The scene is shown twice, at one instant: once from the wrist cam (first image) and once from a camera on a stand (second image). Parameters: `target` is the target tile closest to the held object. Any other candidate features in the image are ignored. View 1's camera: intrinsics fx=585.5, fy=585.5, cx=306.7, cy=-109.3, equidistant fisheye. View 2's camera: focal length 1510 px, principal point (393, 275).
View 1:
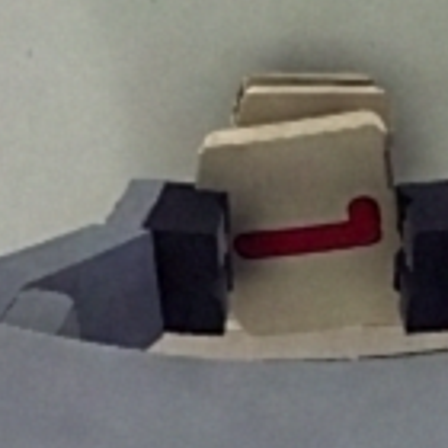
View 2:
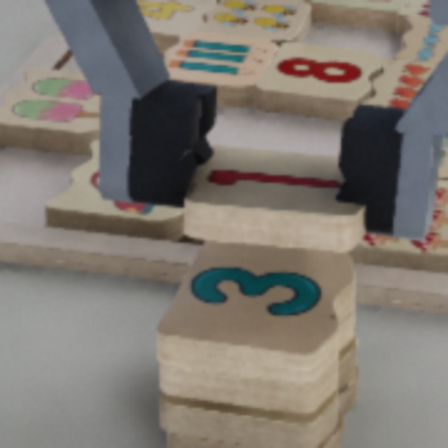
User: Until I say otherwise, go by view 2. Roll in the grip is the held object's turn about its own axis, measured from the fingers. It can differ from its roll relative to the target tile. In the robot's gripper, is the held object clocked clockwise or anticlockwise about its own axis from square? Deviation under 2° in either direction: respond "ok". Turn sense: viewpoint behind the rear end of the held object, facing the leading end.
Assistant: Anticlockwise

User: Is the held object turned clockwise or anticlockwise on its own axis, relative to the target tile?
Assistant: Anticlockwise

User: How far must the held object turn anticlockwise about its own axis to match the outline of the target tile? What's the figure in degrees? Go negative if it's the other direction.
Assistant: -9

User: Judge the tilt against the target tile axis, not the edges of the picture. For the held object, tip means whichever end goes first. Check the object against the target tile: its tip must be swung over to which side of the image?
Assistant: Right

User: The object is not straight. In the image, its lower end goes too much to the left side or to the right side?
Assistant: left

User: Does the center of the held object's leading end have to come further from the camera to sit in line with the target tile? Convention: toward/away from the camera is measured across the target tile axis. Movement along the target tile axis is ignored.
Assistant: No

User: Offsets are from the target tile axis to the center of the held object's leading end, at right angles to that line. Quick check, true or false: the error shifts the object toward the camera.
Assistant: False

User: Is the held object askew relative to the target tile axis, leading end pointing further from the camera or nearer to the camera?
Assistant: Nearer

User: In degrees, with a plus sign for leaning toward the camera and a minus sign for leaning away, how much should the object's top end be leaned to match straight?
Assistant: +10°

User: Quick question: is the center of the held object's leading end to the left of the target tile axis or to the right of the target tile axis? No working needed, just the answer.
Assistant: Right

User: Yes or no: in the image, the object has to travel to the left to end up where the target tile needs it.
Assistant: Yes
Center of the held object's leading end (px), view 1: (303, 225)
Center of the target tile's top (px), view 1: (311, 188)
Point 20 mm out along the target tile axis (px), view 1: (314, 229)
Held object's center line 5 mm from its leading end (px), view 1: (303, 241)
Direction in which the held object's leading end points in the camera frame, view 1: [-0.01, 0.03, 1.00]
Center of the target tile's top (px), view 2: (264, 291)
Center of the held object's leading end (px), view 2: (278, 213)
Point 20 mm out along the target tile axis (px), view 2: (267, 182)
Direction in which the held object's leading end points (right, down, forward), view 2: [-0.10, 0.94, 0.32]
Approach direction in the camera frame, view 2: [-0.07, 0.88, 0.48]
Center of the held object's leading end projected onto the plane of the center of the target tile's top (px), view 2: (275, 287)
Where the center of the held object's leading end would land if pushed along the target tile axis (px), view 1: (302, 197)

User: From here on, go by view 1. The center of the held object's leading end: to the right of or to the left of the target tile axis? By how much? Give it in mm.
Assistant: Left, 1.7 mm

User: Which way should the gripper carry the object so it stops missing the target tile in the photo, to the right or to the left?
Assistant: It should carry it to the right.
